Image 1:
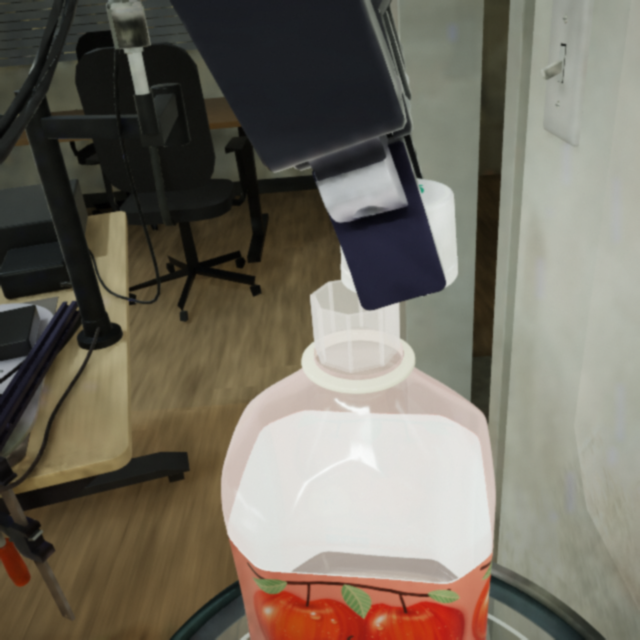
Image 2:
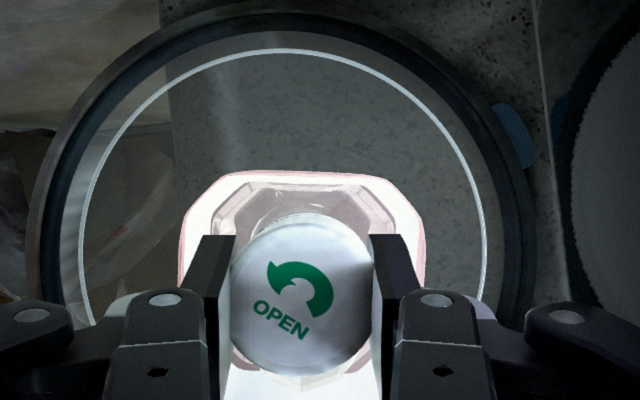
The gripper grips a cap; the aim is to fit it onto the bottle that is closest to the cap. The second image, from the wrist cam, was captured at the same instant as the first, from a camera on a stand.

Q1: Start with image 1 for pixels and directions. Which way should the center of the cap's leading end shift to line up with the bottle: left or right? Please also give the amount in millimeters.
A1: Left, 13 mm

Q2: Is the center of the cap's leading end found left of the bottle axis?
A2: No

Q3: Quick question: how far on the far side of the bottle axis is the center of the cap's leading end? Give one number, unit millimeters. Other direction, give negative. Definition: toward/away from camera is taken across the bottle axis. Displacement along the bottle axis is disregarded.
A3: -1

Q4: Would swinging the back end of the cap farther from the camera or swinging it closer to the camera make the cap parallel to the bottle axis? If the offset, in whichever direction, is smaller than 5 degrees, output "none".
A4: none

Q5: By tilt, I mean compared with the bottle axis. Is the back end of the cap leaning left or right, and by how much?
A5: Left, 2°

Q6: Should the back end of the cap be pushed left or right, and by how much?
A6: Right, 2°
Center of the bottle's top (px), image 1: (353, 295)
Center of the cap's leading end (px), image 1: (398, 275)
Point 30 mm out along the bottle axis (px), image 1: (347, 192)
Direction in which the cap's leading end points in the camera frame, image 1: [0.11, 0.88, 0.46]
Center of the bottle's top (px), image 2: (304, 337)
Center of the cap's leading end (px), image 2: (304, 284)
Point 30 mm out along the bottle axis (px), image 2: (305, 366)
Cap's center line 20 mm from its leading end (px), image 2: (304, 299)
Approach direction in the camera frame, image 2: [-0.03, 0.01, 1.00]
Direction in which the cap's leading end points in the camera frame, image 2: [-0.02, -0.03, 1.00]
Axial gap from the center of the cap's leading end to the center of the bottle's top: 6 mm
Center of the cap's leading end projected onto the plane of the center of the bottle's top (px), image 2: (304, 282)
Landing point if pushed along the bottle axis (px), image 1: (399, 294)

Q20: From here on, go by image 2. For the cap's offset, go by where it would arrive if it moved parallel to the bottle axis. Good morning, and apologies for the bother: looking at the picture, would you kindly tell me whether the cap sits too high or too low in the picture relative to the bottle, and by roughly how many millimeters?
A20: Too high, by 13 mm
